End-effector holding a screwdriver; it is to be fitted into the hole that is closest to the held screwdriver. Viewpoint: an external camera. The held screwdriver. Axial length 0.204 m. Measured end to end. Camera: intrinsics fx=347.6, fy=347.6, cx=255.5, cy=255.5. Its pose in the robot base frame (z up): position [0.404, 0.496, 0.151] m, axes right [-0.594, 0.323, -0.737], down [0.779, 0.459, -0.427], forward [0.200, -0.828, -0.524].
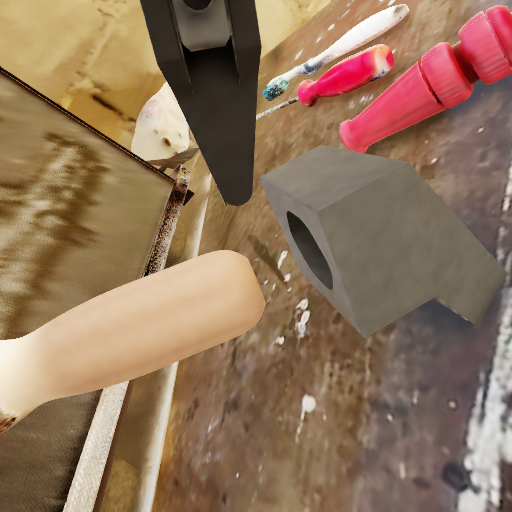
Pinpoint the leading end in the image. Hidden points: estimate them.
(256, 280)
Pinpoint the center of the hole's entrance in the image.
(309, 250)
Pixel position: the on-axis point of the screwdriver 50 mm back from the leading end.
(125, 333)
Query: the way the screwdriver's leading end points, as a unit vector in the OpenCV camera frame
[0.93, -0.37, 0.07]
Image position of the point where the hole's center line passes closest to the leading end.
(255, 280)
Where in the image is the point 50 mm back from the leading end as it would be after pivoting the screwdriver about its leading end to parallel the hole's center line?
(133, 349)
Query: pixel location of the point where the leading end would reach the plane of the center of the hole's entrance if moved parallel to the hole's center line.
(309, 251)
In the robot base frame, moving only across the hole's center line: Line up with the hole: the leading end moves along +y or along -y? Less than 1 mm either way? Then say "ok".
ok
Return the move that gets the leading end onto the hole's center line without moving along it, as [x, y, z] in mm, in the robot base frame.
[-0.1, -0.1, 0.2]
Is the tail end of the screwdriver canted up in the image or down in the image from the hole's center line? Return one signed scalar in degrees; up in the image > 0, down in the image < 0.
7
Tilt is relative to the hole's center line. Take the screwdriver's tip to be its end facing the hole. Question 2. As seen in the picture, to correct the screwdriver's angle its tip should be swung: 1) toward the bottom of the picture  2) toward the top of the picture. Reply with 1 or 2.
2
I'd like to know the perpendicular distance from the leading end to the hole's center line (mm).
0.2 mm
